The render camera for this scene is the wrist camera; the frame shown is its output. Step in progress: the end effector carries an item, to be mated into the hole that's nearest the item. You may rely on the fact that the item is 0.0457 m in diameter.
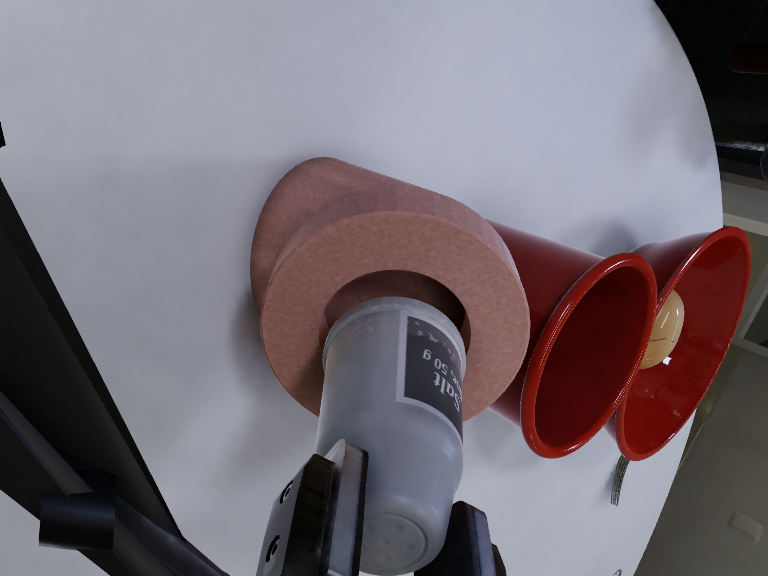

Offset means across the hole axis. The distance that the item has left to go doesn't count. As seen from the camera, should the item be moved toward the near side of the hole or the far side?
near

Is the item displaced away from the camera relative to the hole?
Yes

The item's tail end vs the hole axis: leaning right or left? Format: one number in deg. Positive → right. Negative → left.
-1

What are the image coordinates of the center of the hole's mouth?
(394, 337)

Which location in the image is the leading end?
(394, 355)

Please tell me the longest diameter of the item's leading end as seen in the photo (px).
140

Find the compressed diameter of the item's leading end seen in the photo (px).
114

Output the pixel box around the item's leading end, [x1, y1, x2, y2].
[324, 295, 464, 409]

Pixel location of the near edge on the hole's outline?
(395, 269)

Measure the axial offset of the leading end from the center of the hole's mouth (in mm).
1.6

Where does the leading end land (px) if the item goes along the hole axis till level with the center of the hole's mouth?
(394, 352)
